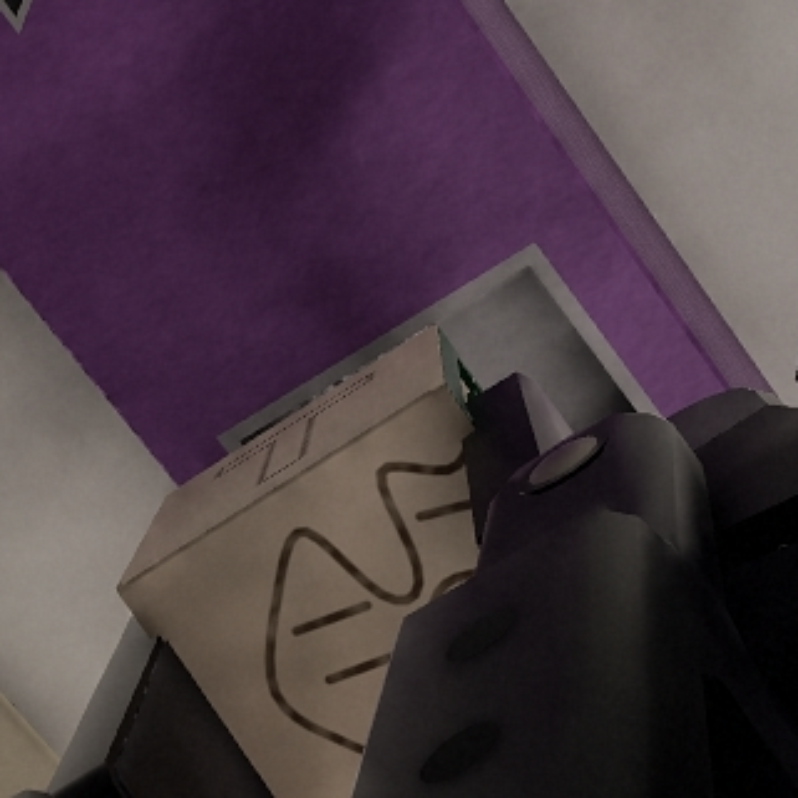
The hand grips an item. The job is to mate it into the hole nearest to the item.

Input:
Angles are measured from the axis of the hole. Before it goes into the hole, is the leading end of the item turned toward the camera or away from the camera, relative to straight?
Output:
away
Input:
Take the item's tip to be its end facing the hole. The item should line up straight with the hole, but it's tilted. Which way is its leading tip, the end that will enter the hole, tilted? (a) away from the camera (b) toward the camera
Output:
a
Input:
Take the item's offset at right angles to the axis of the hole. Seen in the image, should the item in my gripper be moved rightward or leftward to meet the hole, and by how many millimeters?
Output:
Rightward, 8.3 mm
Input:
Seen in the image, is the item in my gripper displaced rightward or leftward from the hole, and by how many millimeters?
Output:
Leftward, 8.3 mm
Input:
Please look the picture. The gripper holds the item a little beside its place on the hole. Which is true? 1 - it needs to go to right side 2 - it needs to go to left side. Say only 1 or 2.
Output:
1
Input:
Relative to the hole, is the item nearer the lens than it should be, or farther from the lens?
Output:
Nearer
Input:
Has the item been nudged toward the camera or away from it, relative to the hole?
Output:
Toward it
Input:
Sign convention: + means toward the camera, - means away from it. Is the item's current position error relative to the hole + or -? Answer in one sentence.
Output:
The error is +.
